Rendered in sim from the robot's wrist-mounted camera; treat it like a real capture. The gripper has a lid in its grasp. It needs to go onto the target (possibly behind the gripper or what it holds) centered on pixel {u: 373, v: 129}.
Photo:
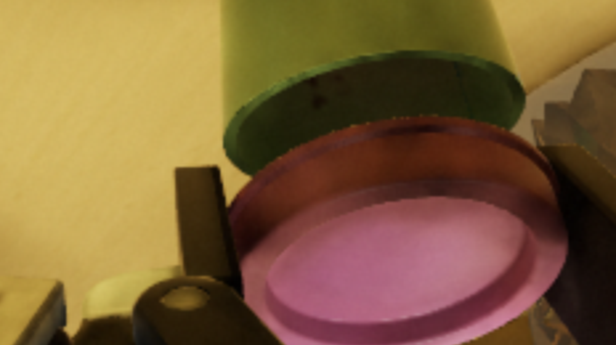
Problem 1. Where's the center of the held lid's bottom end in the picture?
(386, 225)

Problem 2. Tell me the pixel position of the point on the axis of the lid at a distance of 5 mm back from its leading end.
(393, 254)

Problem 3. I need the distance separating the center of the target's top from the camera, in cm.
16.8 cm

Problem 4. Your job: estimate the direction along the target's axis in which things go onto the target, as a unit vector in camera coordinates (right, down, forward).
[-0.10, -0.87, 0.49]

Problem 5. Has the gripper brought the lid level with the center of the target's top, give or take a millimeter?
No

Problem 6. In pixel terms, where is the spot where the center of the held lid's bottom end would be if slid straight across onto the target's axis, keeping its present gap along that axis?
(389, 216)

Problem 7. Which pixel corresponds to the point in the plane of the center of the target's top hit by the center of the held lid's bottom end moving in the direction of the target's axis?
(370, 139)

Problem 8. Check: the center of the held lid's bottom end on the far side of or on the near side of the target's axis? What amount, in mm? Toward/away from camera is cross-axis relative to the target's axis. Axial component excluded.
Far side, 3 mm

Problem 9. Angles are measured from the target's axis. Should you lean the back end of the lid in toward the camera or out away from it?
away

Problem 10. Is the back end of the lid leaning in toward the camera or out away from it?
toward

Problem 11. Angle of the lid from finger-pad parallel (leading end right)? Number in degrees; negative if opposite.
-1

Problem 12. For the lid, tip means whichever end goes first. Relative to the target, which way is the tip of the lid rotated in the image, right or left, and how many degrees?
Left, 2 degrees

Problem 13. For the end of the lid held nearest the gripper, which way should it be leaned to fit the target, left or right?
left

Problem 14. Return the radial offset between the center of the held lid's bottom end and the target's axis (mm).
3 mm
